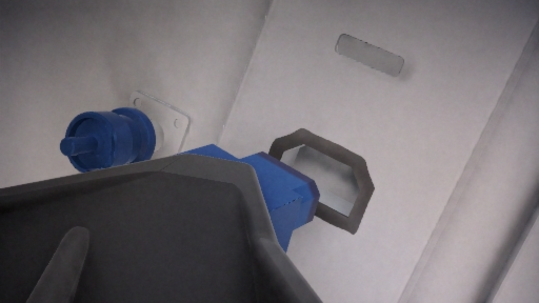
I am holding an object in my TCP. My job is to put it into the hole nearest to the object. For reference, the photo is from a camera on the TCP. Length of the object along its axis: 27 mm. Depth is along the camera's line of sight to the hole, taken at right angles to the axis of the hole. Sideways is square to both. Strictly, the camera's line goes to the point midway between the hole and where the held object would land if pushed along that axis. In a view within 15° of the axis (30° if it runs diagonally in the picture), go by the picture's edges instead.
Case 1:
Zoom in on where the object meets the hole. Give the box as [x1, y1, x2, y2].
[200, 93, 410, 303]
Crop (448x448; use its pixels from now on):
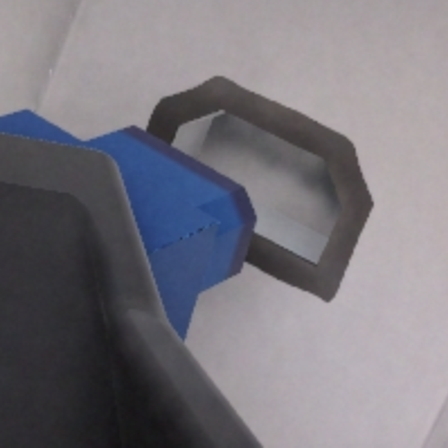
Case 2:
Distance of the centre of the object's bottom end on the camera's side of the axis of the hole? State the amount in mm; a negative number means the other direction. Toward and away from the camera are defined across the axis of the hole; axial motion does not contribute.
-2.4
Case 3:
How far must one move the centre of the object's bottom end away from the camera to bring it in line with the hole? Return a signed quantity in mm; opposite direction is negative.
-2.4
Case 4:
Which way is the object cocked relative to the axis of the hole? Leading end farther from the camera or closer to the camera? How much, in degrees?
closer, 19°
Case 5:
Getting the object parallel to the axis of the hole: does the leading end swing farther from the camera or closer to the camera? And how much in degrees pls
farther, 19°
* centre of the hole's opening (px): [251, 179]
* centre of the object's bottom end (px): [177, 192]
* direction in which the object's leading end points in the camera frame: [0.62, -0.21, 0.76]
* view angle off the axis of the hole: 19°
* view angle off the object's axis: 41°
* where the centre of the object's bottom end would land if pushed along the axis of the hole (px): [224, 173]
